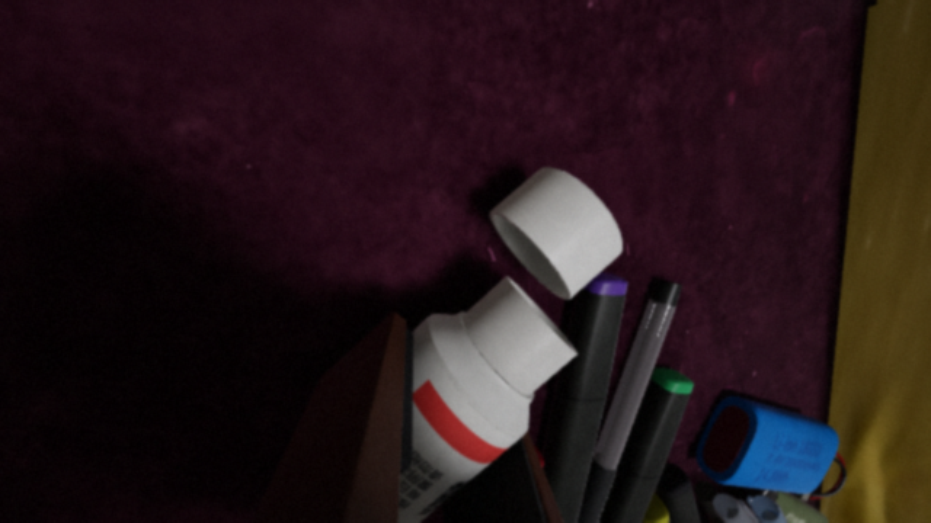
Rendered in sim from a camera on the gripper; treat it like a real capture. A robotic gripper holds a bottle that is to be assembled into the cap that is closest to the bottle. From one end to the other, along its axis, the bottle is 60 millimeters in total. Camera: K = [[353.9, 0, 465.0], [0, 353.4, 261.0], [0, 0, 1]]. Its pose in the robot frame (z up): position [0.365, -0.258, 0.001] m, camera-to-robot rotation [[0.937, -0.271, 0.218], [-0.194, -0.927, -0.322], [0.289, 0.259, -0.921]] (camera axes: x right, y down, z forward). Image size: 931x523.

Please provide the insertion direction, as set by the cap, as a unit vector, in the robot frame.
[0.90, 0.44, 0.00]
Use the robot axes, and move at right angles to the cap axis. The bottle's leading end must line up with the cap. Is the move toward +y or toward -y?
+y
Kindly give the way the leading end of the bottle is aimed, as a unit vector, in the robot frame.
[0.84, 0.53, 0.14]
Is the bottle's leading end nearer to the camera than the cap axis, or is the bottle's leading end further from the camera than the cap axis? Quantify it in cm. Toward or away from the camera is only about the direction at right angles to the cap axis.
0.35 cm nearer
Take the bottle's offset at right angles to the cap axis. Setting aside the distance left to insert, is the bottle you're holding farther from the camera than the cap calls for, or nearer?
Nearer
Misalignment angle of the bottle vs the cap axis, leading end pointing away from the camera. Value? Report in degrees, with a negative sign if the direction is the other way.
-10
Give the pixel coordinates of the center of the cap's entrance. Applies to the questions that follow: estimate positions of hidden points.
[527, 255]
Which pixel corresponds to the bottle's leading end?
[541, 313]
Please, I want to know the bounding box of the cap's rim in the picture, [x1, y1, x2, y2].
[493, 214, 566, 295]
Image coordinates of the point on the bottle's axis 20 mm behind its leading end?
[481, 366]
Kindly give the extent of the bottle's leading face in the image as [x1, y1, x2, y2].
[506, 275, 577, 354]
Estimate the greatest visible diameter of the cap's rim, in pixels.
107
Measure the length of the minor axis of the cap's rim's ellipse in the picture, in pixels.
21
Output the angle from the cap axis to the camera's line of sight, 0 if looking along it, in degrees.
79
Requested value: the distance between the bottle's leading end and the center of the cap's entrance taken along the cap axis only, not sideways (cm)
0.79
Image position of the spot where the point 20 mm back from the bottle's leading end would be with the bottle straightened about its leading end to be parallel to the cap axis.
[479, 367]
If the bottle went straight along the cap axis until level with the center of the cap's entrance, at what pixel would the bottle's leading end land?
[565, 292]
